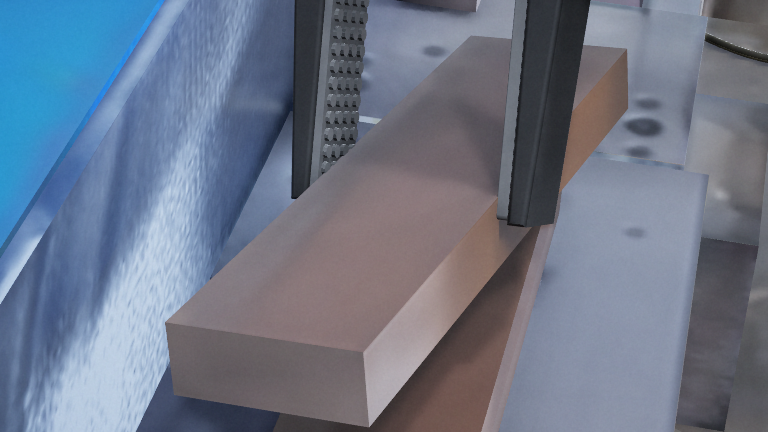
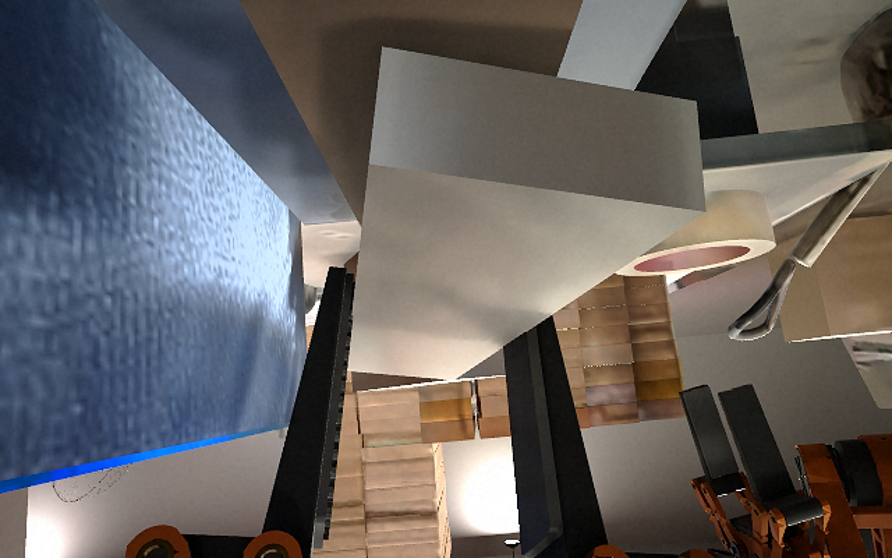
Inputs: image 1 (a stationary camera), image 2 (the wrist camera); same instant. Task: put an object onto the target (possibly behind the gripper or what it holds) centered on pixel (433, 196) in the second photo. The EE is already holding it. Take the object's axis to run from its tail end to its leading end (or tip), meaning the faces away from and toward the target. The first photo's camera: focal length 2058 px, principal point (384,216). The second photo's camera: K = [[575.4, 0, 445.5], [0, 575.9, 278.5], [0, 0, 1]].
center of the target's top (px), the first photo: (436,265)
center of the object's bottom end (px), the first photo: (430,233)
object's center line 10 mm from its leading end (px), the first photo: (427,195)
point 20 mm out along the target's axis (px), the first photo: (441,199)
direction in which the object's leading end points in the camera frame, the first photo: [0.07, 0.90, 0.42]
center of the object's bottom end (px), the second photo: (438,271)
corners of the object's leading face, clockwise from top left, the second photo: (382,46), (696,101), (456,339), (350,329)
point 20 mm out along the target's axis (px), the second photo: (440,270)
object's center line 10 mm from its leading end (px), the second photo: (436,305)
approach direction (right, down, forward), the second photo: [-0.09, -0.98, 0.19]
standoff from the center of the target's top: 17.6 mm
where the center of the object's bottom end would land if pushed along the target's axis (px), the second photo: (433,210)
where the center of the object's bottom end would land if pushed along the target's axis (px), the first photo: (425,292)
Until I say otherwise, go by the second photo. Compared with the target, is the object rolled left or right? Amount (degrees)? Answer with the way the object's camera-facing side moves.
11° right
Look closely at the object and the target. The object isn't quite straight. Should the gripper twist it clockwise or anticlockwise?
anticlockwise
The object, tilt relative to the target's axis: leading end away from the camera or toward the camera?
away
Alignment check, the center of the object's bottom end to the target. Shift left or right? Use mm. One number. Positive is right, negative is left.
0.4
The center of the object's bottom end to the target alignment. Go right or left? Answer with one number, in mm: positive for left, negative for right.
-0.4
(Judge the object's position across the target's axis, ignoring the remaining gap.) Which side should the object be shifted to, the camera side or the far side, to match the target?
The camera side, 12.0 mm.
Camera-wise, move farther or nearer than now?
Nearer
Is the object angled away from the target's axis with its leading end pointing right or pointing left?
right
